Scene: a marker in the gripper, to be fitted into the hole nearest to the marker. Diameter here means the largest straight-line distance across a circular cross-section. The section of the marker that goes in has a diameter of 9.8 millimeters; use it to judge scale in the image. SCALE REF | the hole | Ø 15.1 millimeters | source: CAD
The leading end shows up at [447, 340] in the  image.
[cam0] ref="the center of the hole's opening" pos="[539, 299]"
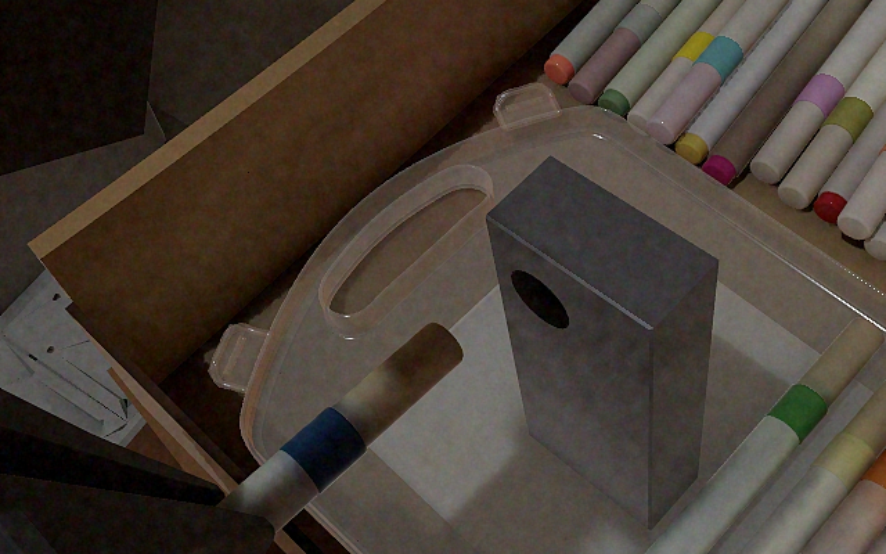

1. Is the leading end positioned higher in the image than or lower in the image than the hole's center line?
higher

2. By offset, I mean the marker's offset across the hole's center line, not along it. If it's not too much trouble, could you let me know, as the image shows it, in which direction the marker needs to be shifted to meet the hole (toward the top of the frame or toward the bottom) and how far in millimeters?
Toward the bottom of the frame, 6.8 mm

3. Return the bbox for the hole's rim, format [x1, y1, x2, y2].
[510, 270, 569, 328]

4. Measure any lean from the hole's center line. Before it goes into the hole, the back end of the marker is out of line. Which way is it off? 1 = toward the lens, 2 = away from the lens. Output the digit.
1

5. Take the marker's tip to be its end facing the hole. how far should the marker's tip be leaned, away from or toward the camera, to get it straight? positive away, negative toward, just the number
-4.7°

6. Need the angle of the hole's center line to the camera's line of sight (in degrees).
69.0°

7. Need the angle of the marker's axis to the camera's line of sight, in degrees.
69.3°

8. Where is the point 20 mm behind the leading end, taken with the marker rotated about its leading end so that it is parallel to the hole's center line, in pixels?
[373, 411]

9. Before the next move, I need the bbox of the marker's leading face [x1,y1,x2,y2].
[429, 320, 466, 359]

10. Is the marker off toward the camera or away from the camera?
away from the camera

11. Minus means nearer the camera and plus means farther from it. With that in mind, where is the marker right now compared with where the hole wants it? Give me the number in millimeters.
+2.7 mm

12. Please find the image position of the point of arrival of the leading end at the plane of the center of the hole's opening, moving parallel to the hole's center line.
[511, 278]

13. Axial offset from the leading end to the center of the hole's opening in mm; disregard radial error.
18.3 mm

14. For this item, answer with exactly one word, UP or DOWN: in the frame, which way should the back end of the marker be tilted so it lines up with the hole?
DOWN

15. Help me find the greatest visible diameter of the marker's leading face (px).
51 px

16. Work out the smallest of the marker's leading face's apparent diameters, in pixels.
18 px

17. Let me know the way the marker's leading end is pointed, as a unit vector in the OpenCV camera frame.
[0.70, -0.60, 0.39]

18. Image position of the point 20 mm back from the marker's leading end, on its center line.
[372, 407]
